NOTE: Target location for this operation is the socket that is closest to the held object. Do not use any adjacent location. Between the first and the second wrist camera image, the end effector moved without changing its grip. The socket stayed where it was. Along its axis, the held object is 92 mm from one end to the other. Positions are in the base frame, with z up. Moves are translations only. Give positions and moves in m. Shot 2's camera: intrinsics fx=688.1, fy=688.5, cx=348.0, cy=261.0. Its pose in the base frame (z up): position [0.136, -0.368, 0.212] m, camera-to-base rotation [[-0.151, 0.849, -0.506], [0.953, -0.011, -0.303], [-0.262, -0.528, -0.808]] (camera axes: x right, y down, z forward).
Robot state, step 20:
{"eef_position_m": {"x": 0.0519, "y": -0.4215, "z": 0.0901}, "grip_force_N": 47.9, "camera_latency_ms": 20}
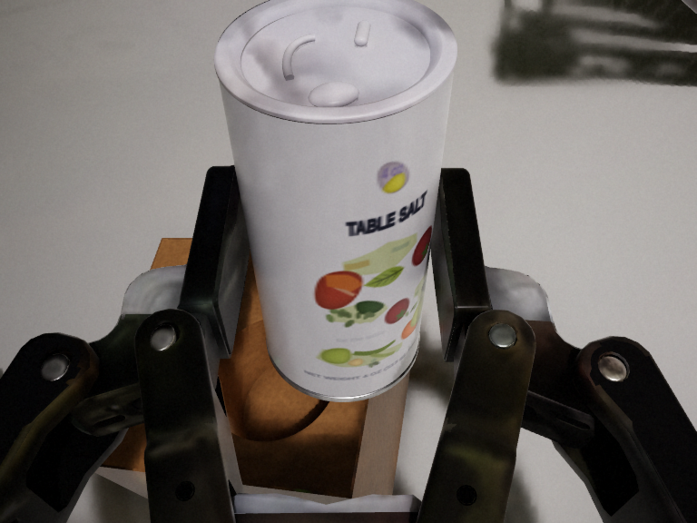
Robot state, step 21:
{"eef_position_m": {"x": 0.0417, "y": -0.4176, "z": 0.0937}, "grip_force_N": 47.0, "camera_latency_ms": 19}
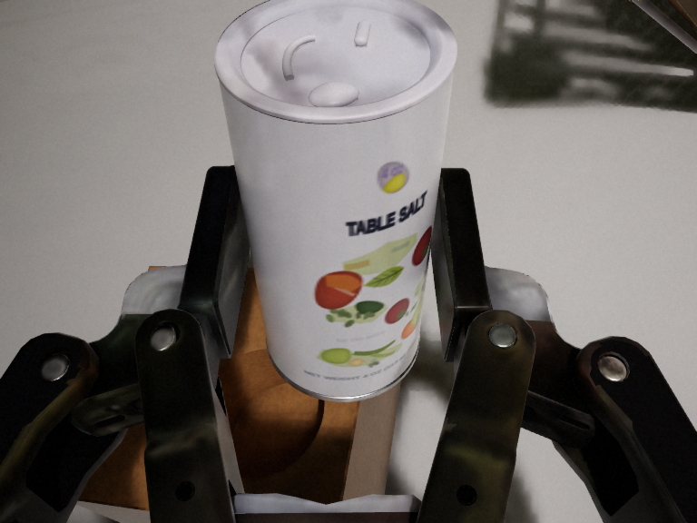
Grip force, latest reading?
47.0 N
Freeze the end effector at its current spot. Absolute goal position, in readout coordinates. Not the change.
{"x": 0.0417, "y": -0.4176, "z": 0.0937}
